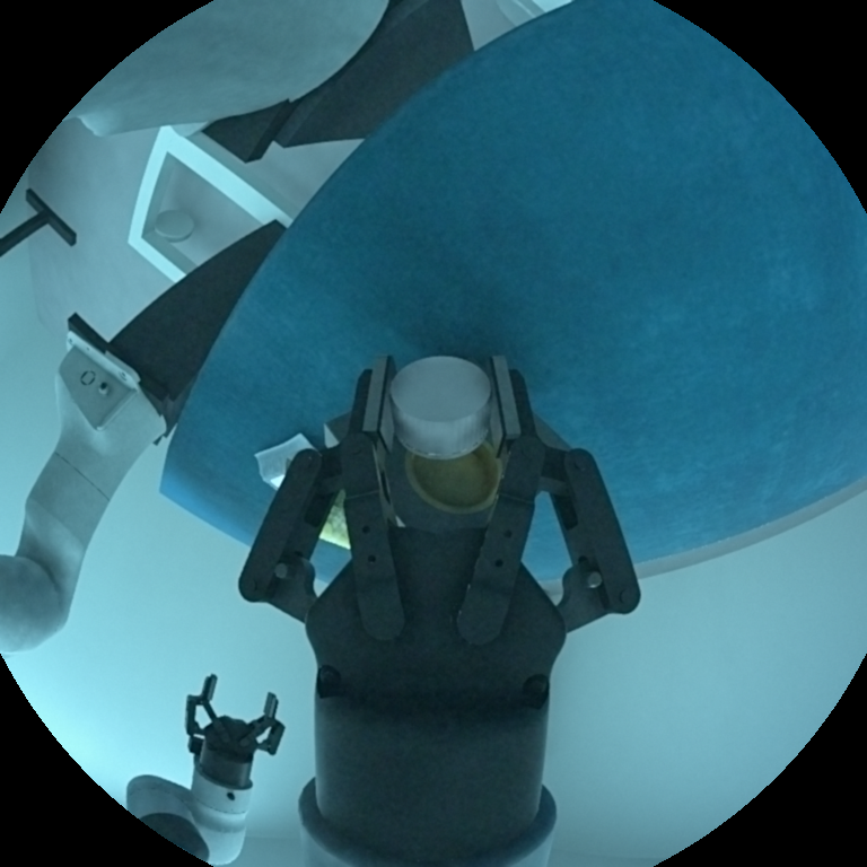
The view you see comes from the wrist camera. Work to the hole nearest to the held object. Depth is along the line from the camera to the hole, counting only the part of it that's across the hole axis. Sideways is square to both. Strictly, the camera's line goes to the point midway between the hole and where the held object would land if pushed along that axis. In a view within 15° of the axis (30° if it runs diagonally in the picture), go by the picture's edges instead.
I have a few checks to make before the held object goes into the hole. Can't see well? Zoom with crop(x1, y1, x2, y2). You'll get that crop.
crop(300, 320, 530, 550)
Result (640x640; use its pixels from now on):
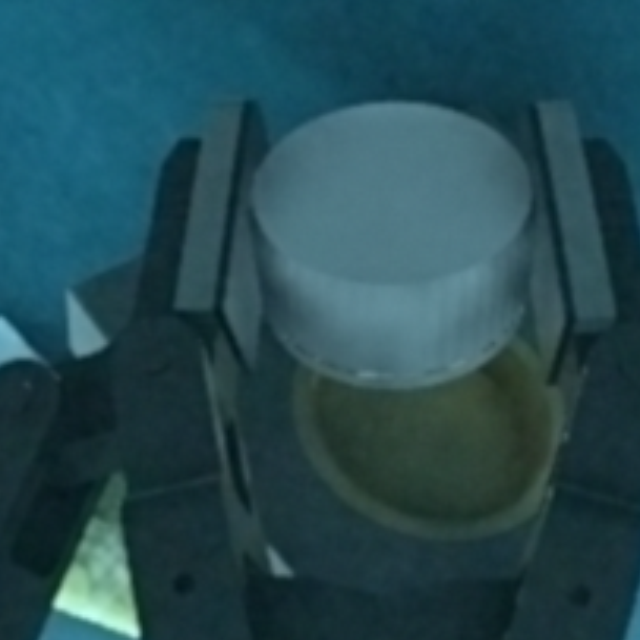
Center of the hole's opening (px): (435, 408)
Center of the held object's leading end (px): (394, 285)
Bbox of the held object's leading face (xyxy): [264, 198, 526, 390]
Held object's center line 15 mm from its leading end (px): (392, 214)
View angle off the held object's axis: 43°
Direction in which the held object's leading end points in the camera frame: [0.04, 0.66, 0.75]
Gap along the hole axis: 34.1 mm
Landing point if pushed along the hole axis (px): (352, 400)
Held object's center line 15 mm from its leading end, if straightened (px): (418, 220)
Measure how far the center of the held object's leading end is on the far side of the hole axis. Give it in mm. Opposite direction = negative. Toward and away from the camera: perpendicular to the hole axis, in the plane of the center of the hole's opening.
-6.0
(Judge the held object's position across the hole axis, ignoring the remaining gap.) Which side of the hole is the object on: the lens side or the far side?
the lens side
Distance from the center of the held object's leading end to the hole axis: 16.0 mm
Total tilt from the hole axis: 15°
